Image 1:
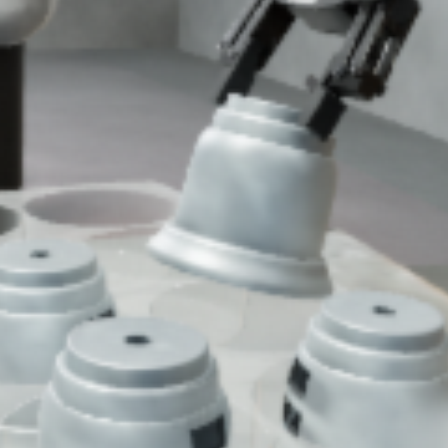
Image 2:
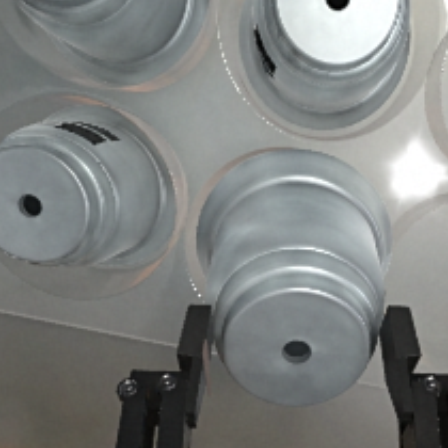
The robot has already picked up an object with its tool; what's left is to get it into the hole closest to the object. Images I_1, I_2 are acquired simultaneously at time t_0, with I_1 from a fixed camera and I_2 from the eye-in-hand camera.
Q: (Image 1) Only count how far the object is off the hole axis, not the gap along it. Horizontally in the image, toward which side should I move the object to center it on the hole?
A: The right.

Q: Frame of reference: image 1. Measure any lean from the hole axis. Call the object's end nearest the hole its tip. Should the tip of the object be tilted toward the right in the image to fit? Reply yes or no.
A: yes

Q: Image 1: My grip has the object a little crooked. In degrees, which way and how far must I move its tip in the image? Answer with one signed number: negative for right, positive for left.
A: -10°

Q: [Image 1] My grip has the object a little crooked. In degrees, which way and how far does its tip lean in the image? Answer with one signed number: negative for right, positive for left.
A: 10°

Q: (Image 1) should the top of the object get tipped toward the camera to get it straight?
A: yes

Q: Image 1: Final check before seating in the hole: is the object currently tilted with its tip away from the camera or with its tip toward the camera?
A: It is tilted with its tip 9° toward the camera.
